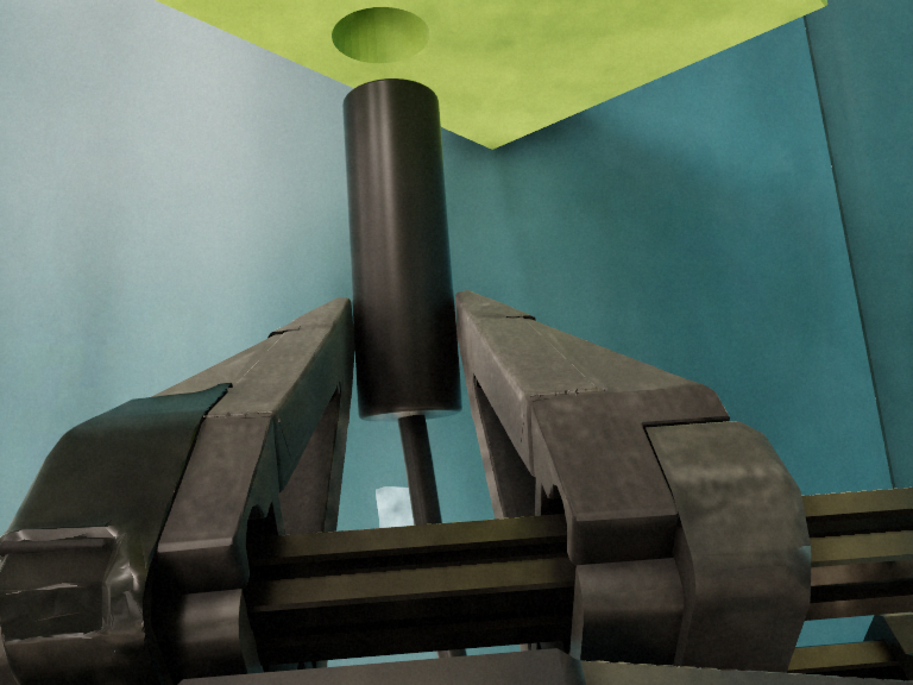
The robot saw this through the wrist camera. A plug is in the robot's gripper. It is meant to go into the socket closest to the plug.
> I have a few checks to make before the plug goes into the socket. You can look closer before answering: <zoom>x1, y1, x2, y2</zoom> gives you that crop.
<zoom>180, 0, 670, 490</zoom>
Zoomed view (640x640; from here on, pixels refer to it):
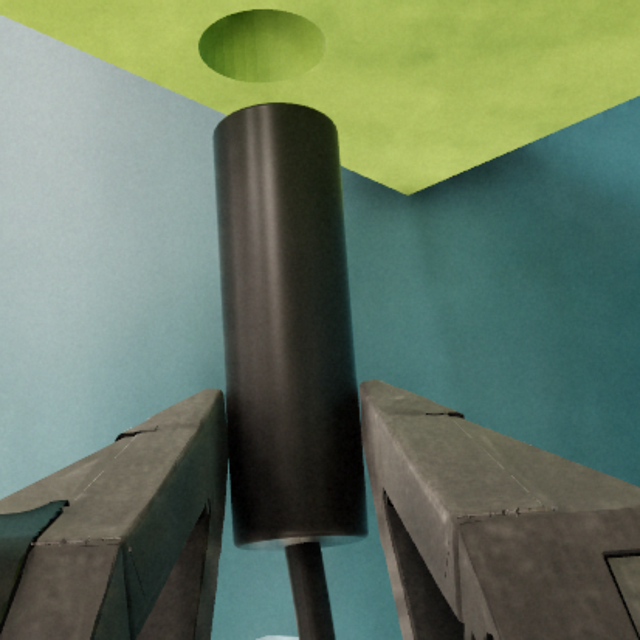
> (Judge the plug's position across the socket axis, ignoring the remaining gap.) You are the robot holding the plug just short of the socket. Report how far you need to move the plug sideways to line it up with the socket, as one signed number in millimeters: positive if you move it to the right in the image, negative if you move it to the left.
-1.2 mm
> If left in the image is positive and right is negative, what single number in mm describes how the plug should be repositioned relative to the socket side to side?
+1.2 mm
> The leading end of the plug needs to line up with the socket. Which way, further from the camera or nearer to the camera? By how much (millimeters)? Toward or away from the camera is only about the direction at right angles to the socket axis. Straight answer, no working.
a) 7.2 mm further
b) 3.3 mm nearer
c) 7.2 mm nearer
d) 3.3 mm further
d
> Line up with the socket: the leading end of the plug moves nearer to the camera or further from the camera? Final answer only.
Further
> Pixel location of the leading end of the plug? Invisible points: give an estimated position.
[275, 133]
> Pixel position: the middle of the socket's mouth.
[262, 48]
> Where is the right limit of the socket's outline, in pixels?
[326, 45]
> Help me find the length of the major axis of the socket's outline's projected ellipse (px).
128 px
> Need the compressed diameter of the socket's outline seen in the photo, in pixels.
73 px
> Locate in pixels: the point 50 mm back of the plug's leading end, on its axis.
[293, 410]
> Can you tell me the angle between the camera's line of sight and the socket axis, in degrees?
58 degrees
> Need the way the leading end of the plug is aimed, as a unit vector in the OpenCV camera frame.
[-0.08, -0.98, 0.19]
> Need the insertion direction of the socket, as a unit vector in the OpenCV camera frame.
[-0.08, -0.98, 0.18]
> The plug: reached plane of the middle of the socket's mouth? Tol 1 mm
No
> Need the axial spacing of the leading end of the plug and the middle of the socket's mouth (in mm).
18.5 mm
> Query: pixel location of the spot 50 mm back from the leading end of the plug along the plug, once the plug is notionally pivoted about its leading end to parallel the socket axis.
[294, 411]
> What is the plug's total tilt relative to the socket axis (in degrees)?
0 degrees
